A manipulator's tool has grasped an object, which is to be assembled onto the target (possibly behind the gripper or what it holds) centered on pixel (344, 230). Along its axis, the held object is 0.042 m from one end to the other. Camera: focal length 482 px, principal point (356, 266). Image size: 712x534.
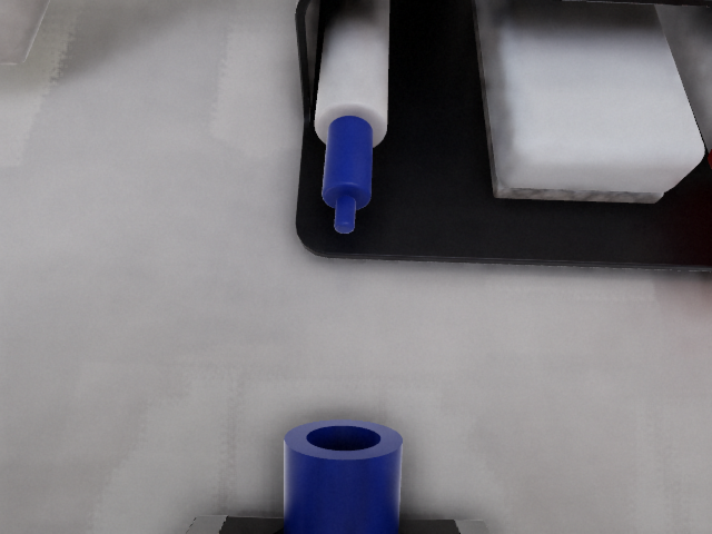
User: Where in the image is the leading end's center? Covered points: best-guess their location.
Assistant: (343, 437)
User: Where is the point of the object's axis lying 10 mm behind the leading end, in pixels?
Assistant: (342, 499)
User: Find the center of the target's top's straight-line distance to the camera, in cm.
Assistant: 10.4 cm
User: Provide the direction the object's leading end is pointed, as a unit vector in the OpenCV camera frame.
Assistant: [0.02, -1.00, 0.02]
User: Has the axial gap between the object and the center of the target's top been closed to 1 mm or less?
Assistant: No
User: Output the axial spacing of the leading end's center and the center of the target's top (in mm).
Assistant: 43.1
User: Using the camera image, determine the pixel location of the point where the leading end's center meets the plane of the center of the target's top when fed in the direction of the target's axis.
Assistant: (352, 209)
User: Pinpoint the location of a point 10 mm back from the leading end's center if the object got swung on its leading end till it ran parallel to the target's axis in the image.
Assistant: (341, 506)
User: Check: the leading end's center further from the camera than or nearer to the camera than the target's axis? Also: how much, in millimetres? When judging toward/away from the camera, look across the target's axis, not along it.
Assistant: 8.3 mm nearer
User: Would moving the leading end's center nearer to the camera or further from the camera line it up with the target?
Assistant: Further
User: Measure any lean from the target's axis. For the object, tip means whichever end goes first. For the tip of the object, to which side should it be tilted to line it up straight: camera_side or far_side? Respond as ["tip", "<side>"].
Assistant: ["tip", "far_side"]
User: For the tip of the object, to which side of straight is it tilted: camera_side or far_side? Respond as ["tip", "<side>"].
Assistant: ["tip", "camera_side"]
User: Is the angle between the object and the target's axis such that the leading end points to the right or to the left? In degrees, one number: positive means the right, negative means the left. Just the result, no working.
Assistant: -1.0
